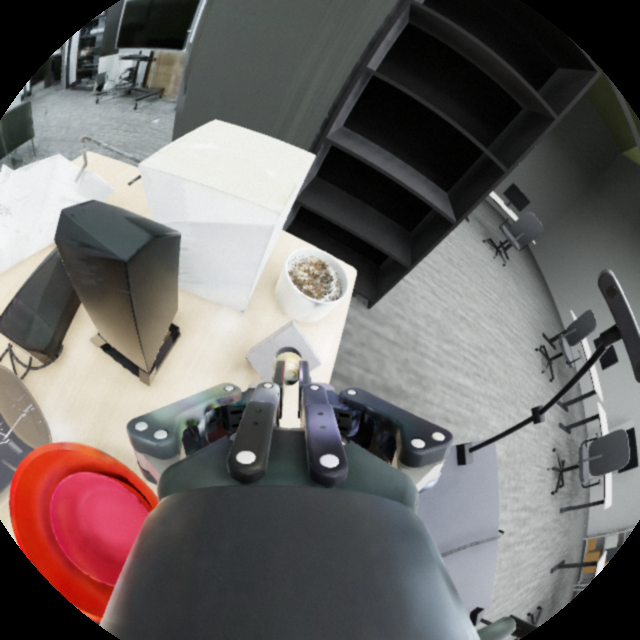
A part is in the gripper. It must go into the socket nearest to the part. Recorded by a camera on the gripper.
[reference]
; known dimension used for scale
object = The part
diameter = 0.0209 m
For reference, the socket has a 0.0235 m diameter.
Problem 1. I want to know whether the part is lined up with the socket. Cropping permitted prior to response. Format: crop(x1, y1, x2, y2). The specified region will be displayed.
crop(240, 310, 340, 410)
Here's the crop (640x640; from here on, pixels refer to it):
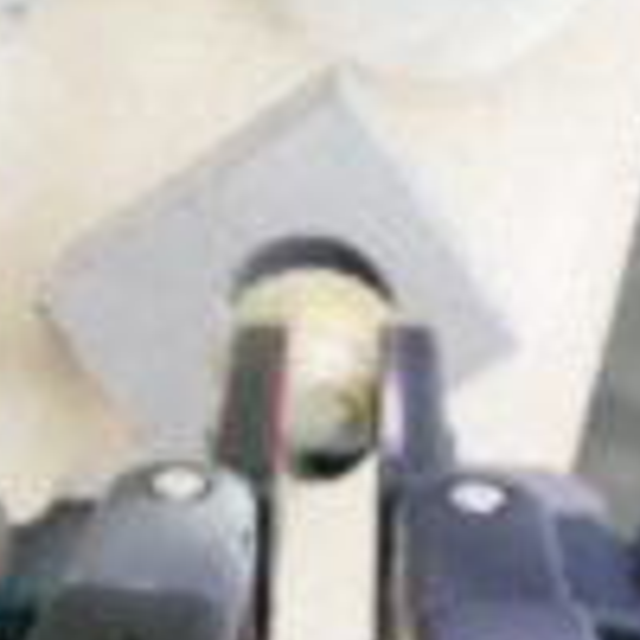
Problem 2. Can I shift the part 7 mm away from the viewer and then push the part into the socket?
Yes. It's already straight, so go ahead.
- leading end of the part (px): [310, 363]
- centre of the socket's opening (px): [307, 320]
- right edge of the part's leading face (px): [407, 366]
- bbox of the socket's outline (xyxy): [219, 235, 395, 403]
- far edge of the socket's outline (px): [304, 404]
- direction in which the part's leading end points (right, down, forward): [-0.12, -0.11, 0.99]
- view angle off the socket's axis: 16.3°
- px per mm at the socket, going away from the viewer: 7.2
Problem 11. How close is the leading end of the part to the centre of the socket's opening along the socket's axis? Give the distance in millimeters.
Unclear at this size: roughly 20 to 43 mm. A closer look would settle it.
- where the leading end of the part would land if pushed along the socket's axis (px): [313, 270]
